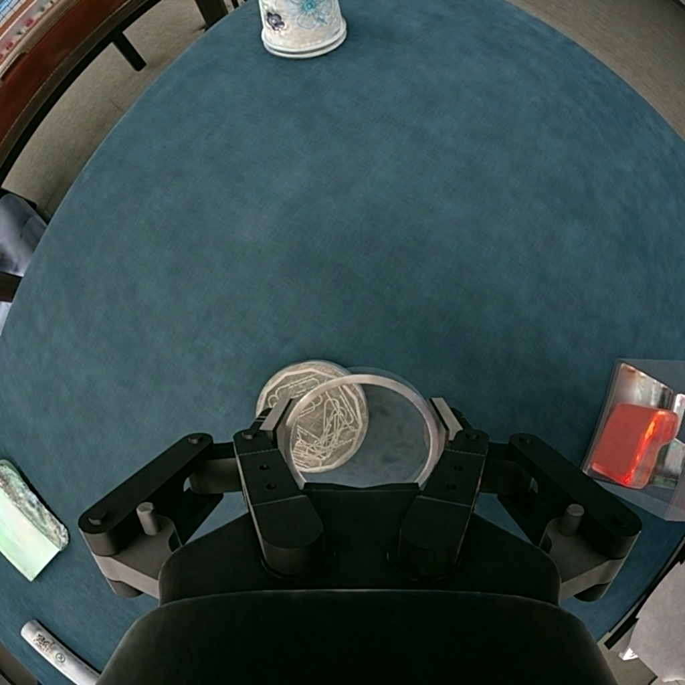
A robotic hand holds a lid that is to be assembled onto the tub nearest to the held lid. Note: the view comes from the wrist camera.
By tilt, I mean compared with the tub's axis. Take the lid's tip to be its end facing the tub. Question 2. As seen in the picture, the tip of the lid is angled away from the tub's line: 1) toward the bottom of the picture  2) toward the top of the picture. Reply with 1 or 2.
2
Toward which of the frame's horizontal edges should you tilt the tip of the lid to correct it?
Toward the bottom edge
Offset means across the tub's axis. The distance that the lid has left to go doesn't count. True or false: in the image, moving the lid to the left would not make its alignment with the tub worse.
True
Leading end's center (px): (361, 436)
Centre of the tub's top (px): (308, 421)
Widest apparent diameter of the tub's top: 106 px
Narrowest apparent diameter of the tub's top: 100 px
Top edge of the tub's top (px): (308, 368)
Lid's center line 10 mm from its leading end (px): (361, 448)
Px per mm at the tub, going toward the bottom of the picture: 1.9
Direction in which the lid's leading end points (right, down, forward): [0.05, -0.19, 0.98]
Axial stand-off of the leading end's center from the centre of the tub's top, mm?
Can't tell exactly when looking along the axis: probably 16 to 34 mm. A side view would help.
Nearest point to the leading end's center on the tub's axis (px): (298, 436)
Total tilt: 12 degrees
